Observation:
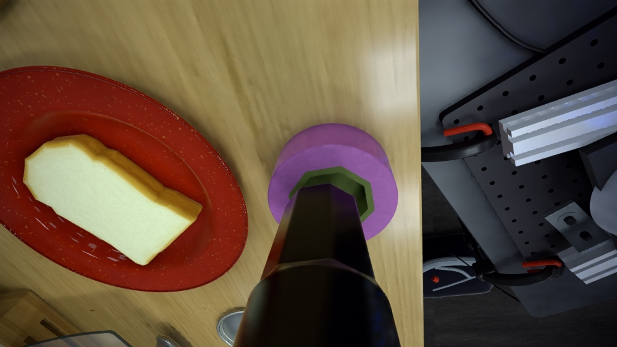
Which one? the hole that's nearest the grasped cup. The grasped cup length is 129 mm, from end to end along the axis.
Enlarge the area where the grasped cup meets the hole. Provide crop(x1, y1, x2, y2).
crop(190, 57, 480, 347)
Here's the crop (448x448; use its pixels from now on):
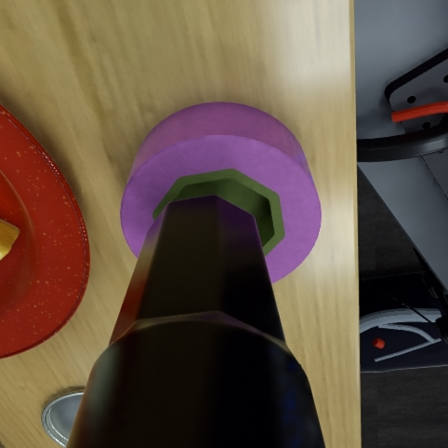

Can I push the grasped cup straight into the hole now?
No. Shift the grasped cup 7.0 mm right and 7.2 mm to the far side. Then guide it straight in.

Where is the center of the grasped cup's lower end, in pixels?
[204, 240]

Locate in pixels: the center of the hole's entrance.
[218, 225]

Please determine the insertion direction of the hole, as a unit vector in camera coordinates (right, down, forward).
[0.07, -0.54, 0.84]

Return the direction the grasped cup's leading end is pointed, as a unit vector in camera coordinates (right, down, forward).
[0.07, -0.54, 0.84]

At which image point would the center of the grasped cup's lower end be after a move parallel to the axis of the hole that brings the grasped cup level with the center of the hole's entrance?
[205, 213]

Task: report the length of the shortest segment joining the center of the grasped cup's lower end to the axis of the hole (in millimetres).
10.0 mm
